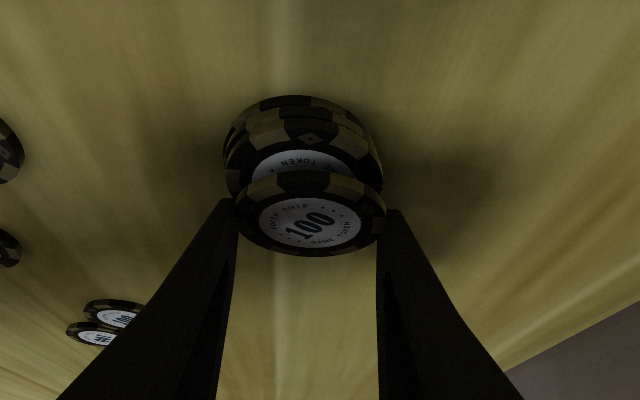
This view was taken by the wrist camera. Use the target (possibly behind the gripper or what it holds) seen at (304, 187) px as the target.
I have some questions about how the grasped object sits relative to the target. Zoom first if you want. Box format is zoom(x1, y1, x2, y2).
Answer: zoom(150, 0, 480, 330)
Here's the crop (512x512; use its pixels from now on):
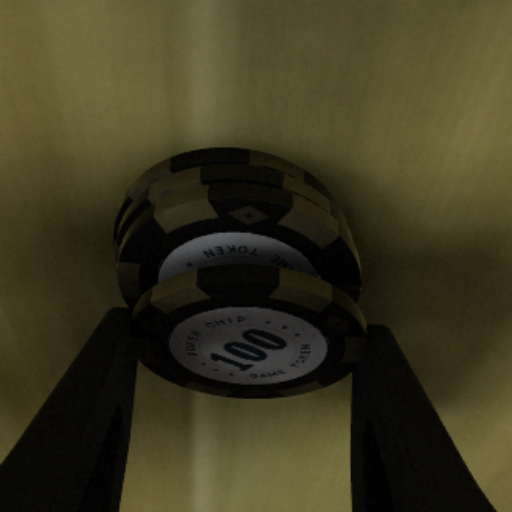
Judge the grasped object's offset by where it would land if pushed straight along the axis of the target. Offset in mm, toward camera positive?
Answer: -7.9 mm
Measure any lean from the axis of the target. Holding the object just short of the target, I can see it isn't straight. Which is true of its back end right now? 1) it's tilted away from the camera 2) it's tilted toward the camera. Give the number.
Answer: 1
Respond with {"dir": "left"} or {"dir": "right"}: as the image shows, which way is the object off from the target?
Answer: {"dir": "right"}
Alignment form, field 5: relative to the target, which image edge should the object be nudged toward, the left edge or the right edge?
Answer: Left edge
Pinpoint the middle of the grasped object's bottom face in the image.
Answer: [248, 334]
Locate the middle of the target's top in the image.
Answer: [239, 291]
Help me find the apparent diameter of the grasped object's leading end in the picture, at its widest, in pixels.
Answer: 235 px
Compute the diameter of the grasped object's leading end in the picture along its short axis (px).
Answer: 120 px
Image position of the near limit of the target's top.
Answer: [244, 197]
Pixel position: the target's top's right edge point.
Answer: [360, 299]
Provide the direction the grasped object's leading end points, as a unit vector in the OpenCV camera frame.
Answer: [0.02, -0.84, 0.54]
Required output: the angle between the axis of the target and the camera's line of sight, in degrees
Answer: 50°
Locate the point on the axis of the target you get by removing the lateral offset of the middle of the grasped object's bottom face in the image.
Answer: [238, 305]
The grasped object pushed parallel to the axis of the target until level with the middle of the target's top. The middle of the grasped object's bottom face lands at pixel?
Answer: [249, 320]
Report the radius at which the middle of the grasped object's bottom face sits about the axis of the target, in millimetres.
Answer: 8.1 mm
